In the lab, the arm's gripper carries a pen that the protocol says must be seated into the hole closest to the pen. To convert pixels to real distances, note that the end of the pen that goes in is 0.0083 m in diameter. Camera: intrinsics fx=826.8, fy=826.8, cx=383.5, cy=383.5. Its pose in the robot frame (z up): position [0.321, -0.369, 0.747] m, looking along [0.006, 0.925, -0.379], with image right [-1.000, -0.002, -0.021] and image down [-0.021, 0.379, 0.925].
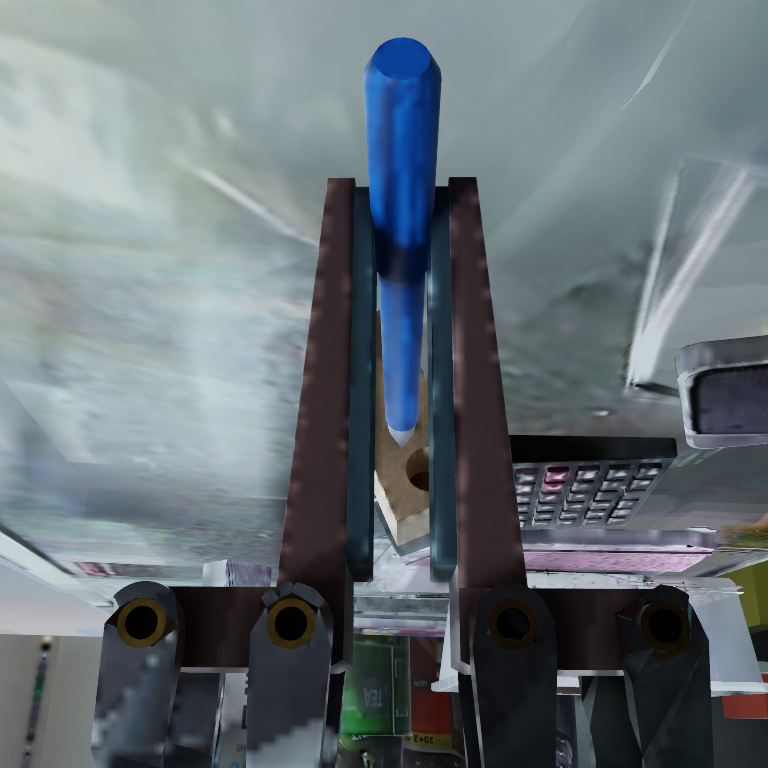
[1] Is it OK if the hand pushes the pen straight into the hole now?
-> Not yet. Move the pen 8 mm right and 4 mm toward the camera. Then slide it straight in.
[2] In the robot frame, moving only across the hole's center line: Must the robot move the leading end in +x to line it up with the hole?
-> No
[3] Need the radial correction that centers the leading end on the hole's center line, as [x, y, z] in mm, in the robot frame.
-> [-7.6, -0.2, 4.8]
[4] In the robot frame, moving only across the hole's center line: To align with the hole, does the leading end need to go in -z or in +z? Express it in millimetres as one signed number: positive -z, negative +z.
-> -5
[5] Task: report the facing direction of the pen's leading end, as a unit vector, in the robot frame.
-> [-0.02, 1.00, 0.03]
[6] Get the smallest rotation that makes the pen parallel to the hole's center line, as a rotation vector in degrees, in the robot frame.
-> [-2, 0, 0]
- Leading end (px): (401,445)
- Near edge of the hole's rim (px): (427,491)
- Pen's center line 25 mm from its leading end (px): (401,411)
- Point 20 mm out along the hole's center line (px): (430,446)
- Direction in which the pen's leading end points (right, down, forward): [0.02, 0.41, 0.91]
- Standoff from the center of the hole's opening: 6 mm
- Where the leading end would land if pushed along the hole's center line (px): (401,452)
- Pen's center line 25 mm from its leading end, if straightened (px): (401,414)
